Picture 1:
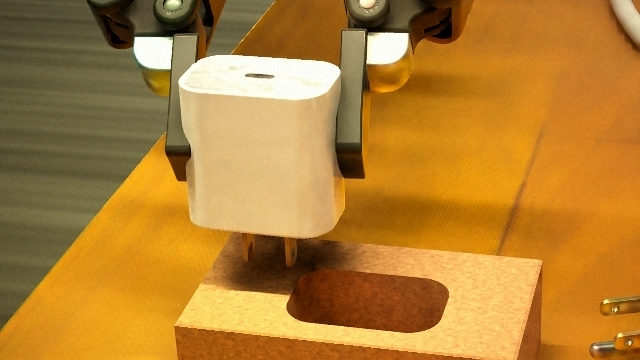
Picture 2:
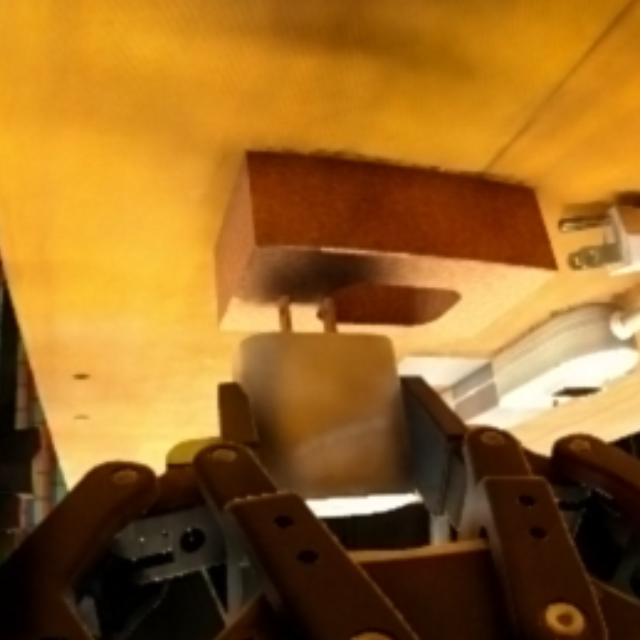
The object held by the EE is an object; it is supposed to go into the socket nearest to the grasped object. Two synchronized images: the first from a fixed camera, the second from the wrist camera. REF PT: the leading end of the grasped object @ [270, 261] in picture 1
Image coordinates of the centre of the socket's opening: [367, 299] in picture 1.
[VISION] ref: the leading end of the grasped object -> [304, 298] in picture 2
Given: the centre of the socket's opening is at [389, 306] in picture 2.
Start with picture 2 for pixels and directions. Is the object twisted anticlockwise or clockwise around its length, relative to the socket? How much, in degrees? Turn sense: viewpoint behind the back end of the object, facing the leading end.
1° clockwise

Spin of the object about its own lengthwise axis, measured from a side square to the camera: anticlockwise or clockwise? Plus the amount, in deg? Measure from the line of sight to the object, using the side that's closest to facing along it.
21° clockwise

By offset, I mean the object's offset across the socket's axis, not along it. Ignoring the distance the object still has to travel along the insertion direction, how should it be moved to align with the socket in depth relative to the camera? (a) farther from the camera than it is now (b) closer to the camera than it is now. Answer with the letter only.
a

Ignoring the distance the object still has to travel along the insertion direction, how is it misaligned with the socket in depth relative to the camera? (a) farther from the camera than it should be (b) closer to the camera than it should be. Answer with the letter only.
b

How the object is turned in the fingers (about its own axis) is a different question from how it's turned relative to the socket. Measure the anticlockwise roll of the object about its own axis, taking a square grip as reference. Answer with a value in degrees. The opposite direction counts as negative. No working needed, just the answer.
-10

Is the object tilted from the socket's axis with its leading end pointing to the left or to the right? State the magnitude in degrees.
1° left

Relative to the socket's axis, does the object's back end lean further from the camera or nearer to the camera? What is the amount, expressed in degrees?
1° nearer
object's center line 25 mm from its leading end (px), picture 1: [266, 183]
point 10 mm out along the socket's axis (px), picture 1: [366, 269]
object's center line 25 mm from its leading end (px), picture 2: [315, 384]
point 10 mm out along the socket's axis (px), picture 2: [394, 337]
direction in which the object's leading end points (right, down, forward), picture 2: [-0.07, -0.95, 0.30]
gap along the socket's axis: 3.4 mm
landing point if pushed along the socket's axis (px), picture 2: [303, 288]
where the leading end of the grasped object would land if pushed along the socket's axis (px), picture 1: [271, 271]

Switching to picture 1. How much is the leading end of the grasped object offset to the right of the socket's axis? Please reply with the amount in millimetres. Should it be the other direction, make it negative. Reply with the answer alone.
-26.8

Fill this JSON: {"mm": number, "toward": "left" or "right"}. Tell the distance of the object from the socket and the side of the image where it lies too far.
{"mm": 26.8, "toward": "left"}
